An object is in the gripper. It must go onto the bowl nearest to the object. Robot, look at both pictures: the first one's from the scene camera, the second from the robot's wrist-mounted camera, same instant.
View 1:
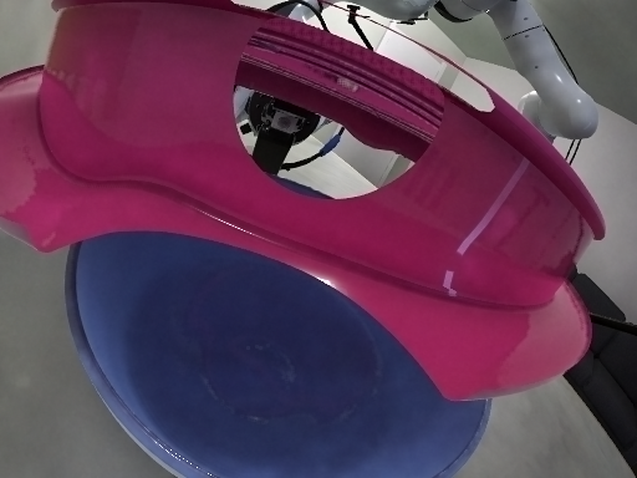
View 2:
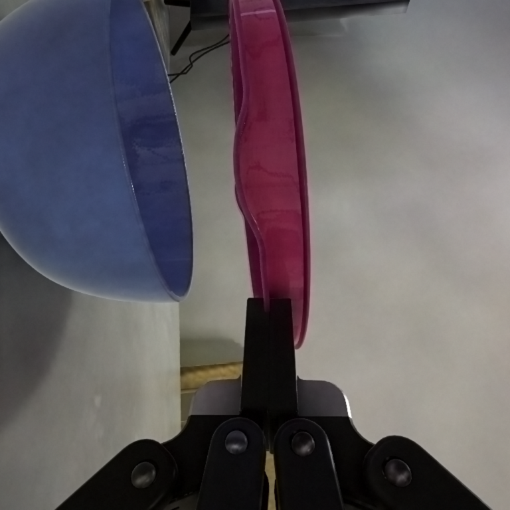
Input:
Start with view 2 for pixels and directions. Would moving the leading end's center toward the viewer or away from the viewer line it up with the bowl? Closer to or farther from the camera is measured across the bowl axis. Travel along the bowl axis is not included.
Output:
Away
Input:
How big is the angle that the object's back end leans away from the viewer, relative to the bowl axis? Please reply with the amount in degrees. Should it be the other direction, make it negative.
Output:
0
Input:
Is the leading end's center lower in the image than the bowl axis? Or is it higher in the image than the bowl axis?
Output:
Lower
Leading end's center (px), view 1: (313, 145)
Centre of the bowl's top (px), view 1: (318, 262)
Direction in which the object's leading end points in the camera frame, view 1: [-0.40, 0.81, 0.43]
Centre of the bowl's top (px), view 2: (166, 155)
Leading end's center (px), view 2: (233, 189)
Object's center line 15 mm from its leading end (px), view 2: (263, 186)
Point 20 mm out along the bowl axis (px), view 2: (205, 151)
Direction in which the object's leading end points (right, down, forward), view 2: [-0.99, 0.10, -0.04]
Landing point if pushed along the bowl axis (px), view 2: (170, 196)
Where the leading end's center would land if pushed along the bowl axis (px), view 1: (277, 224)
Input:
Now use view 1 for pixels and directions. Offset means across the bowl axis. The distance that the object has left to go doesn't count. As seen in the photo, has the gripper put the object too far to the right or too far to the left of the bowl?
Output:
It has put it too far to the left.
